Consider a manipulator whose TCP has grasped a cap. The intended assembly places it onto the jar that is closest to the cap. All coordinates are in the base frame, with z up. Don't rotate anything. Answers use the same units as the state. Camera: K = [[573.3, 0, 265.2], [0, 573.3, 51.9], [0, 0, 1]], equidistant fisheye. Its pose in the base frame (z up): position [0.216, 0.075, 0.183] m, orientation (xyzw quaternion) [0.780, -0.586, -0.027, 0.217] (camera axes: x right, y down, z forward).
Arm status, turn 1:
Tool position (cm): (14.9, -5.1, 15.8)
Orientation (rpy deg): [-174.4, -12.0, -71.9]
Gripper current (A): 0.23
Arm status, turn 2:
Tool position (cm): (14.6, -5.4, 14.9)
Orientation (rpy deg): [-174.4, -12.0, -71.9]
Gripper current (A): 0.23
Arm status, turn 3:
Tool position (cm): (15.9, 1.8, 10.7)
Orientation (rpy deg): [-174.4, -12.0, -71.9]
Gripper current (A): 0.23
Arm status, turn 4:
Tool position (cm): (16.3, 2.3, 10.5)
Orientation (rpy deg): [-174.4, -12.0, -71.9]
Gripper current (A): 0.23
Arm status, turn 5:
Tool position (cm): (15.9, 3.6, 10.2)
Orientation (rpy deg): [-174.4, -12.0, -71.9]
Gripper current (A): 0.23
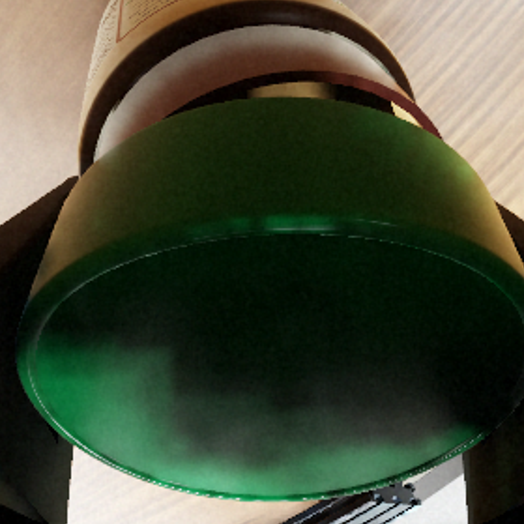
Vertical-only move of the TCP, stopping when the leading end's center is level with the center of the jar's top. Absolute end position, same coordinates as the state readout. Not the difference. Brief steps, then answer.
Now at (15.9, 3.6, 10.2)
Move by (0.0, 0.0, -0.8)
x: 15.9 + 0.0 = 15.9
y: 3.6 + 0.0 = 3.6
z: 10.2 - 0.8 = 9.4
Final answer: (15.9, 3.6, 9.4)
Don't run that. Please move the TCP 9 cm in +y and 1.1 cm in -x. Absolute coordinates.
(14.8, 12.6, 10.2)
